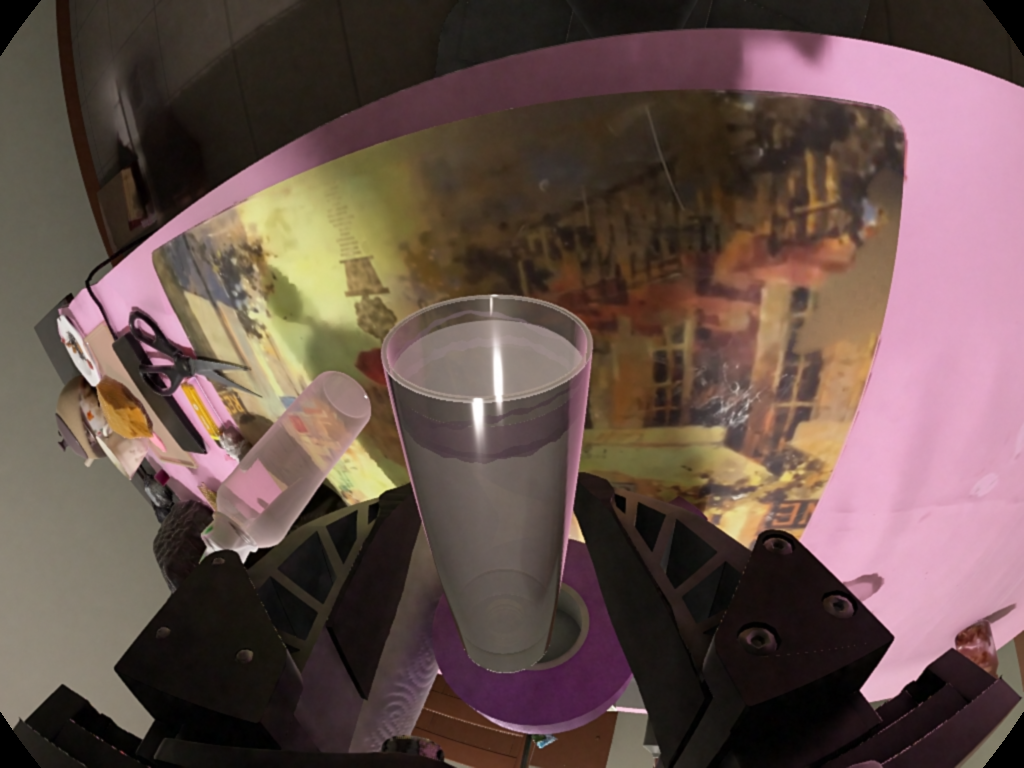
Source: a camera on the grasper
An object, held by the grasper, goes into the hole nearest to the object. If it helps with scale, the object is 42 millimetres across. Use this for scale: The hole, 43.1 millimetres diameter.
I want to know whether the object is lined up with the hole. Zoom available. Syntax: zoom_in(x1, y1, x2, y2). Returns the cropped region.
zoom_in(270, 328, 710, 768)
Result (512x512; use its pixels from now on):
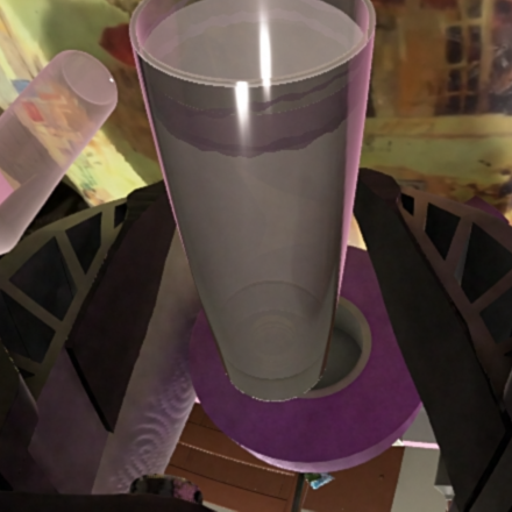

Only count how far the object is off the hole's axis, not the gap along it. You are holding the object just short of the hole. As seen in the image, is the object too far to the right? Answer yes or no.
No

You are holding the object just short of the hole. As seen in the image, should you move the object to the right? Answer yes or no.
Yes

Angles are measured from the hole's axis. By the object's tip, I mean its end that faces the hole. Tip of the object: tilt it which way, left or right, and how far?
8° to the right

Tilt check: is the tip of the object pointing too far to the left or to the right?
left

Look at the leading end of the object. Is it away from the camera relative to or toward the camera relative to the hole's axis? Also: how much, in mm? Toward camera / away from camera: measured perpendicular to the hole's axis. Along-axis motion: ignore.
1.7 mm toward

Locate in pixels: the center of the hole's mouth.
(310, 342)

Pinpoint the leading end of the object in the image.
(274, 352)

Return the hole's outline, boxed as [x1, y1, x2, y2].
[258, 297, 363, 390]

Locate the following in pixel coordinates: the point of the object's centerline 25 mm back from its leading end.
(272, 328)

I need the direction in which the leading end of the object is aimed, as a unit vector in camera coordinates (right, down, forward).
[0.01, 0.82, 0.58]

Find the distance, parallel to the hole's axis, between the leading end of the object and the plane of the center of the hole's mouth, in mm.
6.3 mm

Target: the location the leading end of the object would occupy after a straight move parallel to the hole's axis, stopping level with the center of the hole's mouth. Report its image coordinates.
(276, 358)
